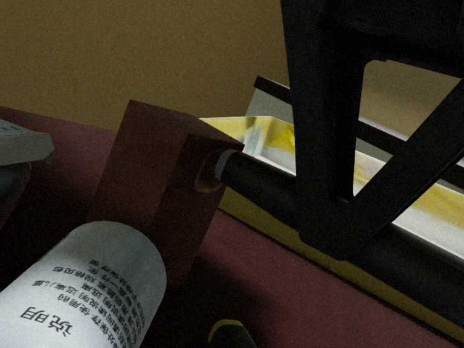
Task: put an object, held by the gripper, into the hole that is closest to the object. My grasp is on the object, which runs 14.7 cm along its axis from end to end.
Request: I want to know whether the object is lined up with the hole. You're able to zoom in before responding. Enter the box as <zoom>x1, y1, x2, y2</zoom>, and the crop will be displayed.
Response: <zoom>140, 90, 300, 250</zoom>
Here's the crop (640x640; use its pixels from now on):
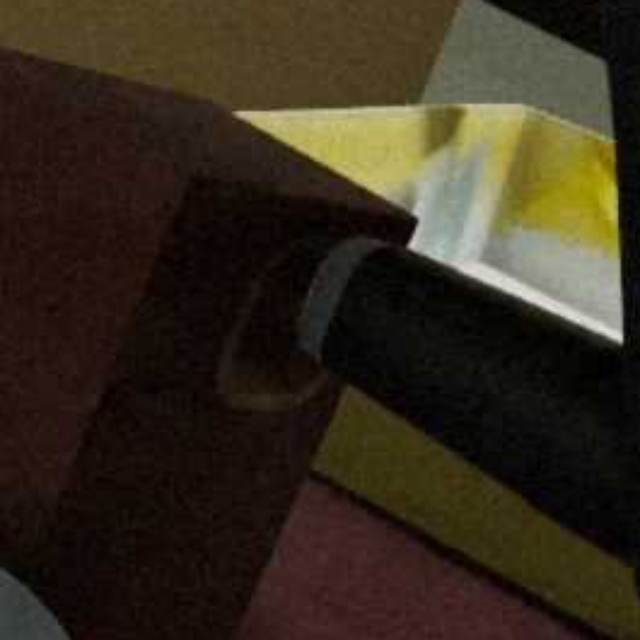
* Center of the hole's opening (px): (296,324)
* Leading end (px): (339,292)
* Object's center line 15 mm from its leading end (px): (480,369)
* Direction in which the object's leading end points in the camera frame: [-0.78, -0.43, 0.45]
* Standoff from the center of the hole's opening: 3 mm
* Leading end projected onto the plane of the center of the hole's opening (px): (314,277)
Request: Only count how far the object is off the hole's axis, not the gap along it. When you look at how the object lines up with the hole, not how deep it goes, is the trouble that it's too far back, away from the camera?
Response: No
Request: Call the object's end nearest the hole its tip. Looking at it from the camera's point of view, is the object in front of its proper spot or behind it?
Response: front
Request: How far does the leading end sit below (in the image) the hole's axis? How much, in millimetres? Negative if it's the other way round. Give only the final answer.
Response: -4
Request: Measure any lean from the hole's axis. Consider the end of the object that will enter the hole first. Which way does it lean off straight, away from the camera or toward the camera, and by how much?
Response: Toward the camera, 5.0°
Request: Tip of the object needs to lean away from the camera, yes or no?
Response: Yes
